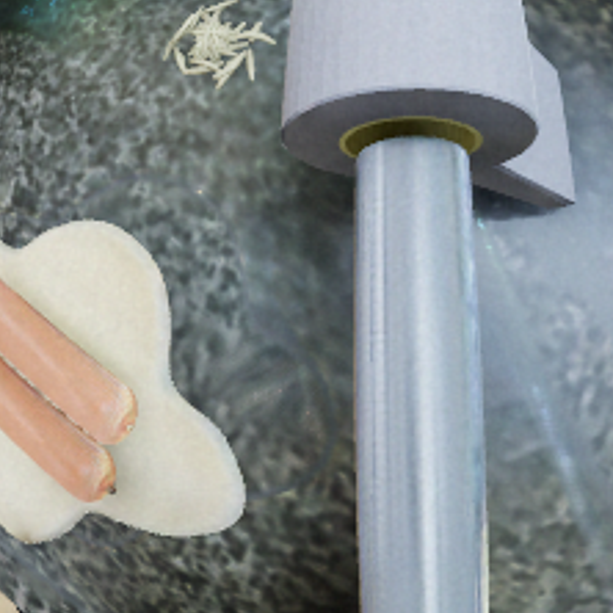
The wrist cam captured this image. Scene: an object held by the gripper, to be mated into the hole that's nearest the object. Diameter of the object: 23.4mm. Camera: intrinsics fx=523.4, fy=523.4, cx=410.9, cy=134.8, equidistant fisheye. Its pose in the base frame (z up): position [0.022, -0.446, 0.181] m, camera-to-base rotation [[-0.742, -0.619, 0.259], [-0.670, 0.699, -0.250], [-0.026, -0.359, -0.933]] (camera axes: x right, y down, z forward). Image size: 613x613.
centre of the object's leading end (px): (412, 159)

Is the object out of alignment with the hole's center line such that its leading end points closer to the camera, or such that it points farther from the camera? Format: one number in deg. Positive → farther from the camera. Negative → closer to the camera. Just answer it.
5

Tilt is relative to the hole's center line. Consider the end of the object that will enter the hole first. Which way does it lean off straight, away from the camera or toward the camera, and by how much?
Away from the camera, 5°
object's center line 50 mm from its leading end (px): (419, 409)
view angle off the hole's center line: 70 degrees
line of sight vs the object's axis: 67 degrees
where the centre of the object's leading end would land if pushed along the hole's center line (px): (411, 138)
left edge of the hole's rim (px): (345, 146)

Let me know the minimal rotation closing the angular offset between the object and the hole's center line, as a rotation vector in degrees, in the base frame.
[-3, -3, 0]
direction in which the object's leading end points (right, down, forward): [-0.02, -0.90, 0.44]
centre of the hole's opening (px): (410, 144)
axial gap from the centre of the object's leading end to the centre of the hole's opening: 4.7 mm

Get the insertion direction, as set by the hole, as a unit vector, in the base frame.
[0.69, -0.72, 0.00]

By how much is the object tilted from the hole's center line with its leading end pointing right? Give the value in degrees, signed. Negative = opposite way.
0
